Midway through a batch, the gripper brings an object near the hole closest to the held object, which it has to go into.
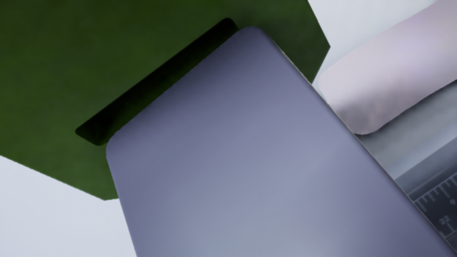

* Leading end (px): [181, 89]
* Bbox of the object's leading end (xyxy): [105, 21, 258, 148]
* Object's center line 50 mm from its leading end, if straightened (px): [218, 189]
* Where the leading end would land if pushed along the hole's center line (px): [177, 78]
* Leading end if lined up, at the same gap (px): [162, 98]

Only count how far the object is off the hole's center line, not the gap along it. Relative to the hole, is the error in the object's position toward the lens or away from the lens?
Toward the lens

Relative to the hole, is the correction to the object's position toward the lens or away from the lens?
Away from the lens

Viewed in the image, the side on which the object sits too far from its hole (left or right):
Right
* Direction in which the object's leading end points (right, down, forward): [-0.41, -0.69, 0.60]
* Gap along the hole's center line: 7.4 mm

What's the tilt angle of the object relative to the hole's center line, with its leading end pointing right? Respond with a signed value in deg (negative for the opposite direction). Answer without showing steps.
-6

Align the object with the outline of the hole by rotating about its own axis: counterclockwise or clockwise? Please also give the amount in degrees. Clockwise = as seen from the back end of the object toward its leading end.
Clockwise, 1°

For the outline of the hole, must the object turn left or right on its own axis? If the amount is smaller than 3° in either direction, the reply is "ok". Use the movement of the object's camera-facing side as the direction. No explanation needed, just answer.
ok

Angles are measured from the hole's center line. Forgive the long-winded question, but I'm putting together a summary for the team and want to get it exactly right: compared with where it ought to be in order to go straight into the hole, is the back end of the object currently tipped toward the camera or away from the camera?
Away
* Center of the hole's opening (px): [158, 87]
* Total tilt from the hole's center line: 6°
